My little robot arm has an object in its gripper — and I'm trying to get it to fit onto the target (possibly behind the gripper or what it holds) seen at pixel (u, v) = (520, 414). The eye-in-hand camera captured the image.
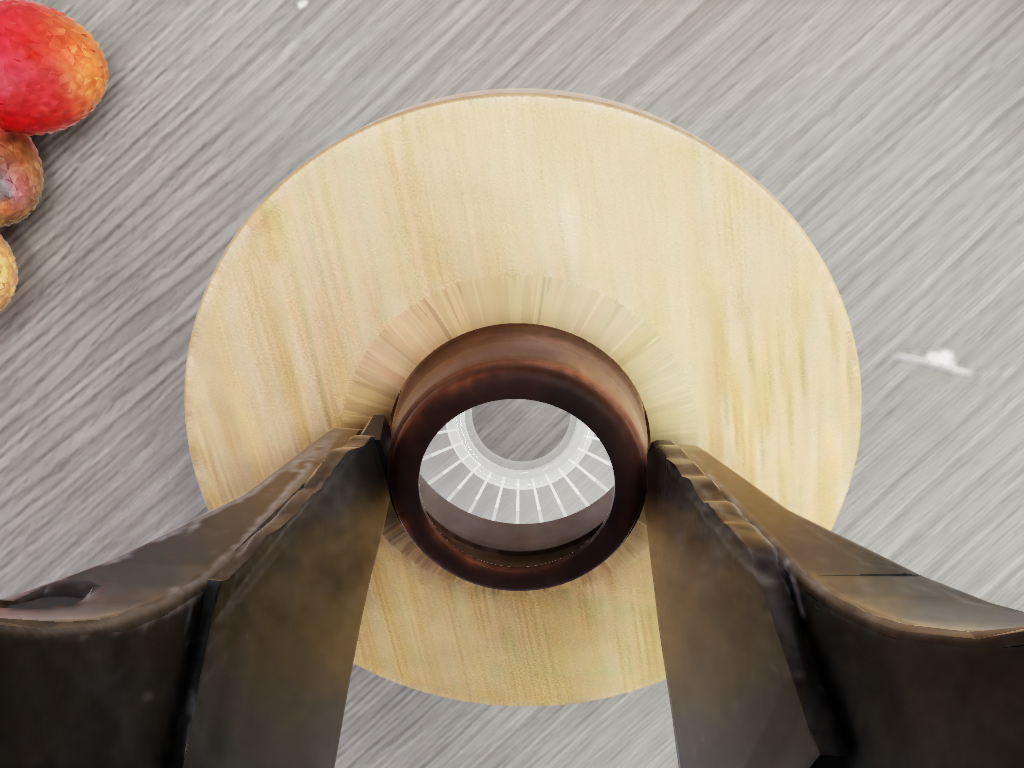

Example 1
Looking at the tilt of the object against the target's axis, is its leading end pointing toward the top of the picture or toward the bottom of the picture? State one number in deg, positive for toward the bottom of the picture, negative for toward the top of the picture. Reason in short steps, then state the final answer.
Leading end at (520, 418)
20 mm back along its center line: (517, 467)
If it were straight, that would be at (519, 423)
The difference has a component of 44.7 px toward the bottom of the picture
At about 5.87 px/mm, that's 44.7 / 5.87 = 7.6 mm
Its back end leans asin(7.6 / 20) = 22° that way, so its leading end points toward the top of the picture
Answer: -22
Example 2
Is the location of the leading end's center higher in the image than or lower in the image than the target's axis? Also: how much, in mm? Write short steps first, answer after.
Leading end at (520, 418), target at (520, 414)
Gap along the axis ≈ 23.3 mm
Pushed straight on, it lands at (521, 413)
Its miss has a component of 0.8 px toward the top of the picture
Scale that way ≈ 4.54 px/mm
Offset = 0.8 / 4.54 = 0.2 mm
Answer: 0.2 mm higher
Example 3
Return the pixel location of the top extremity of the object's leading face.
(516, 87)
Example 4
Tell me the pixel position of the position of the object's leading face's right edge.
(837, 420)
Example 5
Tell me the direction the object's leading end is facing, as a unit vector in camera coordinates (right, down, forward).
[0.03, -0.39, 0.92]
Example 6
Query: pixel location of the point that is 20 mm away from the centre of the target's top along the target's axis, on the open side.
(519, 418)
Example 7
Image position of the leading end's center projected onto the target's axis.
(519, 419)
